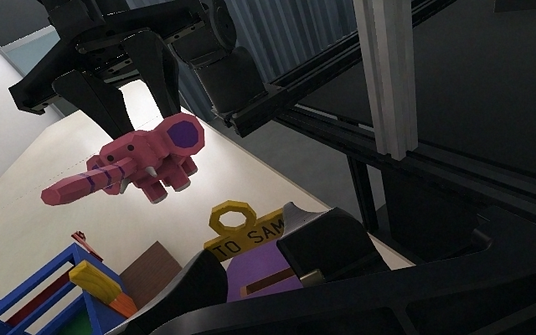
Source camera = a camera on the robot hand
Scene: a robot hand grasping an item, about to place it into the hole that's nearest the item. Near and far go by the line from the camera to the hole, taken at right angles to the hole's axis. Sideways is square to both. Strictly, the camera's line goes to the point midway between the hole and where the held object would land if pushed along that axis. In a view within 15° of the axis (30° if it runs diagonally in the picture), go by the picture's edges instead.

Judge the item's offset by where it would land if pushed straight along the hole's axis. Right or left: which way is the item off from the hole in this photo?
It's off to the left.

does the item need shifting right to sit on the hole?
yes

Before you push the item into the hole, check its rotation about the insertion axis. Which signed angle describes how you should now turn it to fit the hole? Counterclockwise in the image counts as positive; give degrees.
+6°

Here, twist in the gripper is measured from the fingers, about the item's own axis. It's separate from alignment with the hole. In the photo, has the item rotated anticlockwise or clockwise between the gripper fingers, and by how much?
It has rotated 7° clockwise between the fingers.

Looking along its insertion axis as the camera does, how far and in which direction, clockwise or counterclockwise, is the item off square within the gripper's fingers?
It's 7° clockwise off square in the fingers.

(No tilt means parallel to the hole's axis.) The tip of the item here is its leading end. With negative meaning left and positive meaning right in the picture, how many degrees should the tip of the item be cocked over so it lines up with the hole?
-7°

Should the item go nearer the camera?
Yes
